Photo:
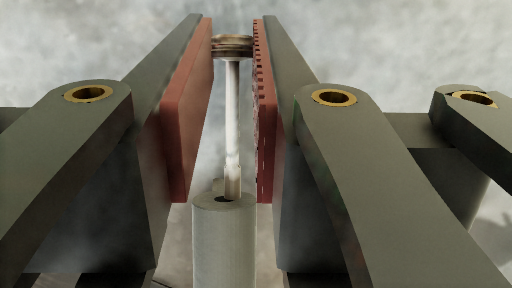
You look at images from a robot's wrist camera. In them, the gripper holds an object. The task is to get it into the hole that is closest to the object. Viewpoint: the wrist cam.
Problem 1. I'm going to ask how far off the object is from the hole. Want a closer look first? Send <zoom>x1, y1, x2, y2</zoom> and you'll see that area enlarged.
<zoom>180, 120, 300, 240</zoom>
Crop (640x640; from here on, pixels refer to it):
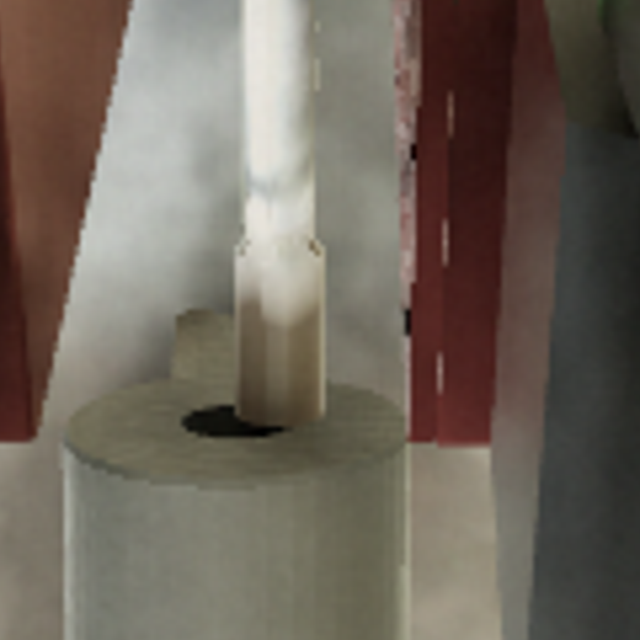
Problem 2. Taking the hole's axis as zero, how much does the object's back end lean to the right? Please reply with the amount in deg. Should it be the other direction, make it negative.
0
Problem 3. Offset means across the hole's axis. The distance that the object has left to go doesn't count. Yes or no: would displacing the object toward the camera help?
No
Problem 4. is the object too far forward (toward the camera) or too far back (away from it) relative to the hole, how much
too far forward, 2 mm
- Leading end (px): [279, 412]
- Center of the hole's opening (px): [237, 421]
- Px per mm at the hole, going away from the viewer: 4.5
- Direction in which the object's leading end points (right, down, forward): [-0.01, 0.99, 0.17]
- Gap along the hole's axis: 1 mm
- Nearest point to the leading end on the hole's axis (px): [237, 404]
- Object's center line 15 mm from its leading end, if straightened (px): [279, 191]
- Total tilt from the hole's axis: 1 degree
